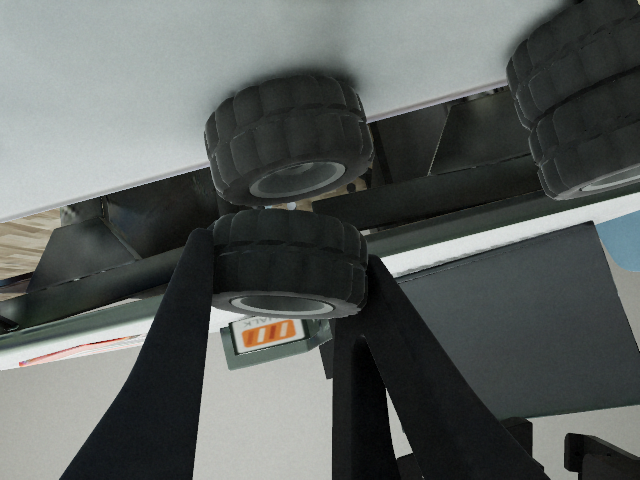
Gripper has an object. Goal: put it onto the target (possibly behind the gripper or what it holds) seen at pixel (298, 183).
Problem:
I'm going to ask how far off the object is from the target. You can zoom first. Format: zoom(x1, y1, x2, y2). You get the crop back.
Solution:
zoom(110, 110, 430, 430)
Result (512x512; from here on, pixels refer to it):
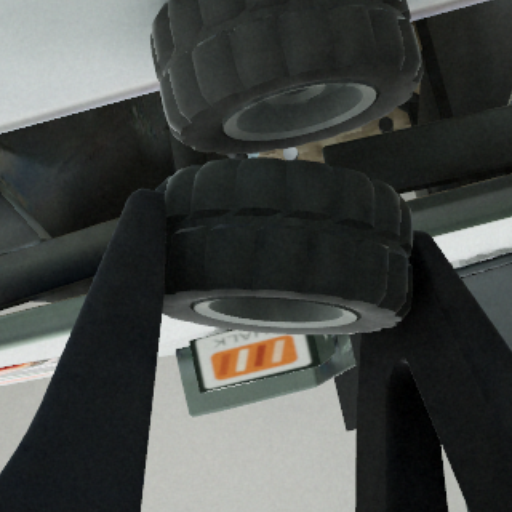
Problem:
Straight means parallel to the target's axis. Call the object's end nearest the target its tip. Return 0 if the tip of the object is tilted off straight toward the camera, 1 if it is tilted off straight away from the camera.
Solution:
1
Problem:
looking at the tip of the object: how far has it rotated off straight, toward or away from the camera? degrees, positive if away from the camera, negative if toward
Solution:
+9°
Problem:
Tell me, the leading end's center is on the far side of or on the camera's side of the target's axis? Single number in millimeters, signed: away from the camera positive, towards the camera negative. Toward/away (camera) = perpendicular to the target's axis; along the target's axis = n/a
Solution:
2.7
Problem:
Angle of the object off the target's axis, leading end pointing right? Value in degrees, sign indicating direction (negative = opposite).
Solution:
16
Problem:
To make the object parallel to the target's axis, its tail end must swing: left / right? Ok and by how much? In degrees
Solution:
16° right
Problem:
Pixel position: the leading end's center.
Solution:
(284, 199)
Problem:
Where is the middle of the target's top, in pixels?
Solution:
(301, 117)
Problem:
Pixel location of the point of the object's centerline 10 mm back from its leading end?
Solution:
(278, 282)
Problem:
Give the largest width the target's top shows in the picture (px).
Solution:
251
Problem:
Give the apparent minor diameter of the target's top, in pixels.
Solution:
73
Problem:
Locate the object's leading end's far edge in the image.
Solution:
(290, 234)
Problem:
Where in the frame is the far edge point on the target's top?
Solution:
(306, 147)
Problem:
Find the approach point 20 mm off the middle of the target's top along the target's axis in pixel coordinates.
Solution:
(342, 284)
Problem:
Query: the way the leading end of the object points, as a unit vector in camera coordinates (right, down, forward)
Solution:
[0.05, -0.95, 0.31]
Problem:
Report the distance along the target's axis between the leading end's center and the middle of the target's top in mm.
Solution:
8.5 mm
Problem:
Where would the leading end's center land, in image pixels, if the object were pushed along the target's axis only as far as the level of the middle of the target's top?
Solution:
(267, 131)
